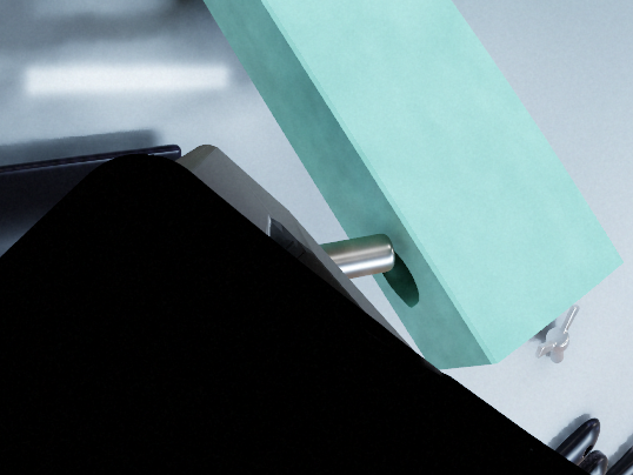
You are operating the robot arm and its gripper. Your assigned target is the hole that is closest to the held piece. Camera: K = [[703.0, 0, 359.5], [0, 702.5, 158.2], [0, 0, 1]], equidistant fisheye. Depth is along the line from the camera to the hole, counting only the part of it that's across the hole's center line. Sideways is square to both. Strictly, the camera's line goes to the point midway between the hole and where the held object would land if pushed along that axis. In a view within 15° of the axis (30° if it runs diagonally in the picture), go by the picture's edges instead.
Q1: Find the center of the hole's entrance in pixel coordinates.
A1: [396, 274]
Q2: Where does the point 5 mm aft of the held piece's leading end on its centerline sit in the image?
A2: [352, 258]
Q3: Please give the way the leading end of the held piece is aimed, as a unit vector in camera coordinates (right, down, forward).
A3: [0.93, -0.13, 0.34]
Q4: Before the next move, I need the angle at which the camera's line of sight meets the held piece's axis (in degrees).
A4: 69
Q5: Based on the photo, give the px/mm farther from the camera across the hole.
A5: 2.5
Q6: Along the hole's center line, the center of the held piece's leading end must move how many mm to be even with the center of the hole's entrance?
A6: 1.2 mm
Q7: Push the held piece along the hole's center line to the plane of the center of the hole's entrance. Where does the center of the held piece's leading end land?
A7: [397, 246]
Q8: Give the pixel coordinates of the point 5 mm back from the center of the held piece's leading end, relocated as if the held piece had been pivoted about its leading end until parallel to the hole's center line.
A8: [356, 271]
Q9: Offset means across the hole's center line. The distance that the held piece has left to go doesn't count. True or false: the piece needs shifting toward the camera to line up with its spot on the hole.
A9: False
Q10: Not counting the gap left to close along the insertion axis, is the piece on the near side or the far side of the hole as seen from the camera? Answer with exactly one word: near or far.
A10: near
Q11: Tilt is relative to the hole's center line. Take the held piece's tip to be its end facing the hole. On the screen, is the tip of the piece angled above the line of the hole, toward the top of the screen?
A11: No
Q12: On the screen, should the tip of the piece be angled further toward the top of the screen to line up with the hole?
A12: Yes
